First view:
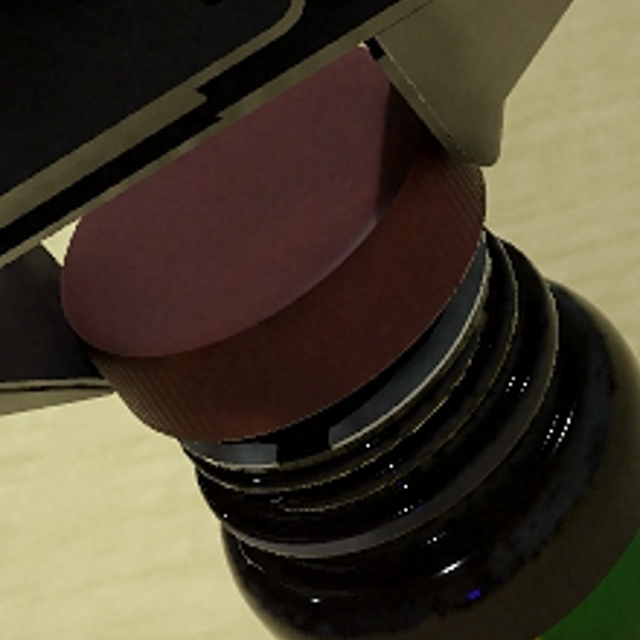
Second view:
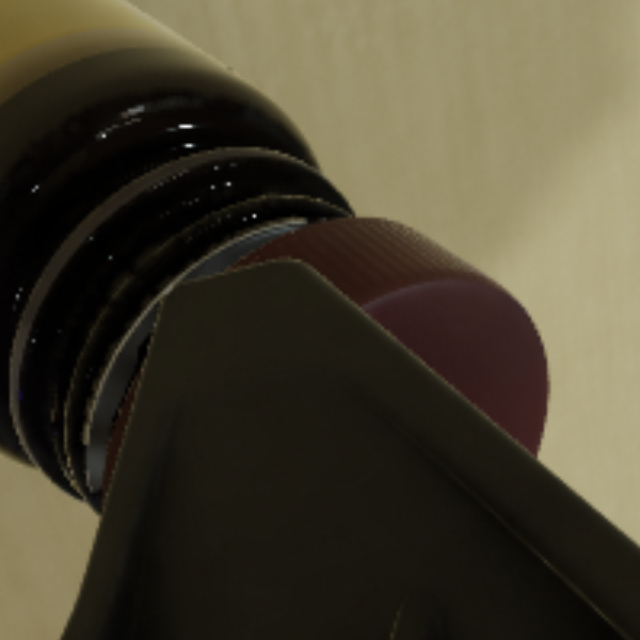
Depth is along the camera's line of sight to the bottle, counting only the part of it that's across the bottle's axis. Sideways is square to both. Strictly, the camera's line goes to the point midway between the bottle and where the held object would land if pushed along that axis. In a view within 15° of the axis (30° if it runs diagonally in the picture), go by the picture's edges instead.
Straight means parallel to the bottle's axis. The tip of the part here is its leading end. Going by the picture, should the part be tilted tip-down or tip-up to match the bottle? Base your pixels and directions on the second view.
tip-up
